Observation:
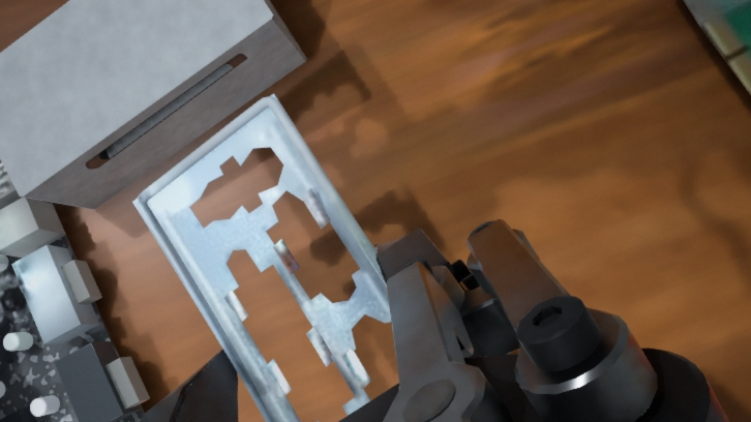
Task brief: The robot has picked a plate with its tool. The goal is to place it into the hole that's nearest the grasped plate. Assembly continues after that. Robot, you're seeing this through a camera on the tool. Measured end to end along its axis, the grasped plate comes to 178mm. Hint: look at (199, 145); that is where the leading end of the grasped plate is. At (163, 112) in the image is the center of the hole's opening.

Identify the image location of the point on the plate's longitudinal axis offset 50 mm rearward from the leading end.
(295, 296)
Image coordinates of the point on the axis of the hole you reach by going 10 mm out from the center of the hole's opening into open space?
(178, 137)
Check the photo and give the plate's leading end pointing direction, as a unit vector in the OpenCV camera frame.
[-0.55, -0.82, 0.17]
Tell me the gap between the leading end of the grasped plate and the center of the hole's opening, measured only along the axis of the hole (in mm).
26 mm
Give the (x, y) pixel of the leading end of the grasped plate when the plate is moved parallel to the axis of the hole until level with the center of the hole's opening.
(155, 70)
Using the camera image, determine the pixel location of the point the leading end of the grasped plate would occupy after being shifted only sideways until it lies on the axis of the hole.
(203, 179)
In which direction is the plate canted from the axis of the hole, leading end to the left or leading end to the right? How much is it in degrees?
left, 2°
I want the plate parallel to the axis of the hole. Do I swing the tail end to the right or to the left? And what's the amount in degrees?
left, 2°
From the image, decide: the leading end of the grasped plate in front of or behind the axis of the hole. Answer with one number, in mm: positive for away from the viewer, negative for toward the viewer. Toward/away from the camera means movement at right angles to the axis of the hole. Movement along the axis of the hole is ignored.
-25
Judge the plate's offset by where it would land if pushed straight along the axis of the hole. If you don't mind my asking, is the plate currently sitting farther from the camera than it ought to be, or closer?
closer
